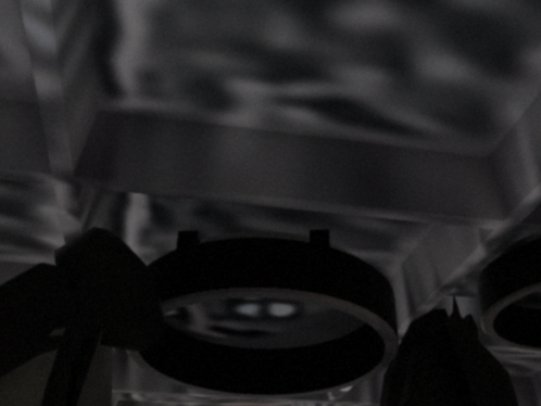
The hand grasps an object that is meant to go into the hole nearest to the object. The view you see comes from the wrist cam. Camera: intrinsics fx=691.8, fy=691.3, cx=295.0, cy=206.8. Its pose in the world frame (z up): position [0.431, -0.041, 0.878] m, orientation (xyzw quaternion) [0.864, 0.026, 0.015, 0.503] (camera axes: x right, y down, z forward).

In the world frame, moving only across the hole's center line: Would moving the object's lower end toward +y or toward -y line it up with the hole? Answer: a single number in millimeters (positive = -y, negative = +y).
+2.7
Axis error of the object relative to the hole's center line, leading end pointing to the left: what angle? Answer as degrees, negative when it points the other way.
0
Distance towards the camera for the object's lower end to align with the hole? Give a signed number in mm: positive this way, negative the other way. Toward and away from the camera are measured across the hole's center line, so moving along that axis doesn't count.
-2.7
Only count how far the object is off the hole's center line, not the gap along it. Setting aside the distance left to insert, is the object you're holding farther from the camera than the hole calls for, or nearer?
Nearer
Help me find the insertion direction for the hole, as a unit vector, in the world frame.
[0.00, 0.00, -1.00]
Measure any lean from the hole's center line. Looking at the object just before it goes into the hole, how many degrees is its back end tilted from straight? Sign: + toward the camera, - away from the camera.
+5°
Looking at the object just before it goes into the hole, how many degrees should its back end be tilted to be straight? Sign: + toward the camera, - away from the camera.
-5°
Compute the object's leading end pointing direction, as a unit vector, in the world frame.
[0.01, -0.08, -1.00]
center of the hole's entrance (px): [266, 279]
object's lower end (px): [263, 291]
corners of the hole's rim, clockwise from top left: [74, 186], [495, 229], [388, 338], [92, 317]
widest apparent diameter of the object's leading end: 243 px
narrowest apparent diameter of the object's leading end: 113 px
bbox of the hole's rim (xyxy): [74, 186, 495, 338]
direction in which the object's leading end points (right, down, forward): [0.00, -0.83, 0.56]
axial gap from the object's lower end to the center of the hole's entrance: 3.5 mm
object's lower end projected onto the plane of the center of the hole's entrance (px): [264, 273]
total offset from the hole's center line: 2.8 mm
